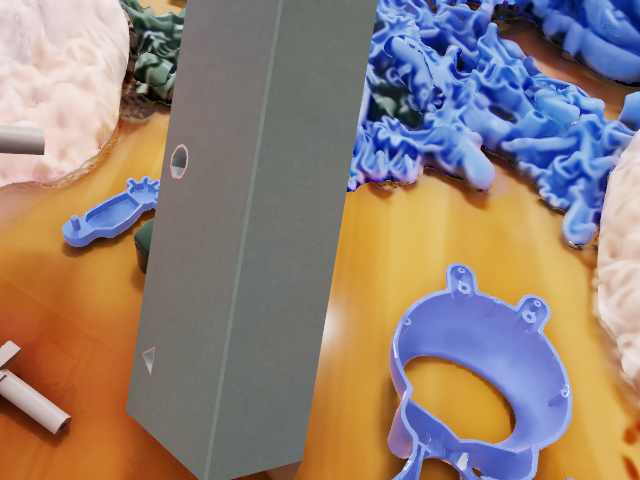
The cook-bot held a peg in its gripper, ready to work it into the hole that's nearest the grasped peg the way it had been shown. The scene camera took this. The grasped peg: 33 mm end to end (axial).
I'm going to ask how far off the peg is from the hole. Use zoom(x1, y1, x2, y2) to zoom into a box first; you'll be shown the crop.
zoom(0, 0, 310, 310)
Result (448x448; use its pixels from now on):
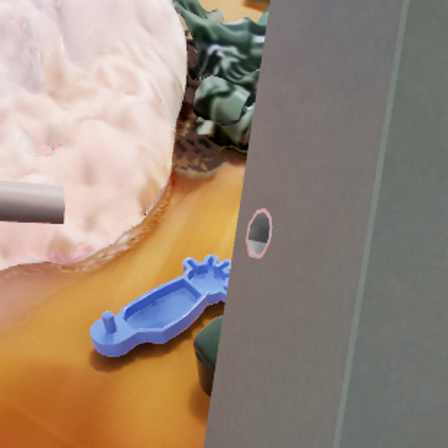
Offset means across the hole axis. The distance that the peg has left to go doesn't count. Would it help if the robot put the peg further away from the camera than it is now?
No
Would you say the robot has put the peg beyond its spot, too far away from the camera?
Yes
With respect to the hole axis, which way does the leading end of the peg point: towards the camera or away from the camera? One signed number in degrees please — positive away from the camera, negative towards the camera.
-9
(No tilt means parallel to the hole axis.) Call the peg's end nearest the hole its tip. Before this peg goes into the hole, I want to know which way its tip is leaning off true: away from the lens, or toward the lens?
Toward the lens
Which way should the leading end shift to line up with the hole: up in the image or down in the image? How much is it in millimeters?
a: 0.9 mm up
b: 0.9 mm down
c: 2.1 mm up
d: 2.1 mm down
c
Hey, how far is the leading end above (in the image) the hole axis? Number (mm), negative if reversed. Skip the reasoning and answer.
-2.1
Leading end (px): (62, 206)
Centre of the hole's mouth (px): (258, 233)
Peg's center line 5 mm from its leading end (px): (26, 203)
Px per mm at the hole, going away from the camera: 2.6
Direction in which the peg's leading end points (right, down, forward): [0.84, -0.02, 0.54]
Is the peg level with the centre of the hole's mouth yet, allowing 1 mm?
No
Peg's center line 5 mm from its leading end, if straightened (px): (27, 199)
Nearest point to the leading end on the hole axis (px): (68, 193)
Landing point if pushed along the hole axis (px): (252, 244)
